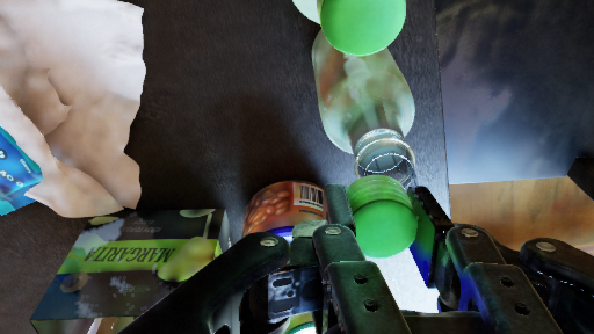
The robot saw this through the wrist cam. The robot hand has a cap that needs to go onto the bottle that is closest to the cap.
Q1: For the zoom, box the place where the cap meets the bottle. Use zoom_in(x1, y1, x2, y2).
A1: zoom_in(300, 70, 470, 240)
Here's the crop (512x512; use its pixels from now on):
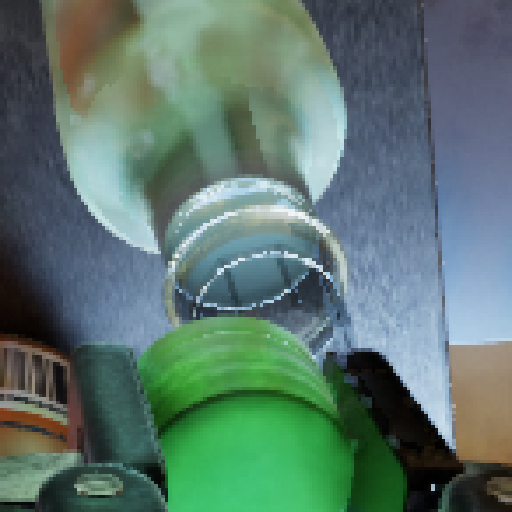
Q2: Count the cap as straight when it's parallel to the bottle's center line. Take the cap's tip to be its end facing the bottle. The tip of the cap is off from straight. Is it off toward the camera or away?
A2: away
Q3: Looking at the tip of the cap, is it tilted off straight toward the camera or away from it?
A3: Away
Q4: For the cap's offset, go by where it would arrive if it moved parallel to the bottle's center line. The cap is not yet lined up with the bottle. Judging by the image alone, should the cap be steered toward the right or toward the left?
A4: Toward the right
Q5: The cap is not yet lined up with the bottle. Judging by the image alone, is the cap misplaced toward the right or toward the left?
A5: Toward the left
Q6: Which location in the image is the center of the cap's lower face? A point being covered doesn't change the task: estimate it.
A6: (221, 403)
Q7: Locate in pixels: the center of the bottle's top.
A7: (282, 365)
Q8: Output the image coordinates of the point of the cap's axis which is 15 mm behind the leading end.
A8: (242, 471)
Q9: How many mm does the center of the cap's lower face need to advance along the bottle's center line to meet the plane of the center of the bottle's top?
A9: 4.5 mm
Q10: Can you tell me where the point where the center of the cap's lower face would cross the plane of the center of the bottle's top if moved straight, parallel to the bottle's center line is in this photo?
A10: (216, 381)
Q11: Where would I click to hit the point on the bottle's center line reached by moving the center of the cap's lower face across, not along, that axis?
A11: (289, 387)
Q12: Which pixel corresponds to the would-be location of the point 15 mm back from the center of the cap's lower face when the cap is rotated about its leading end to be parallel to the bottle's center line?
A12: (243, 483)
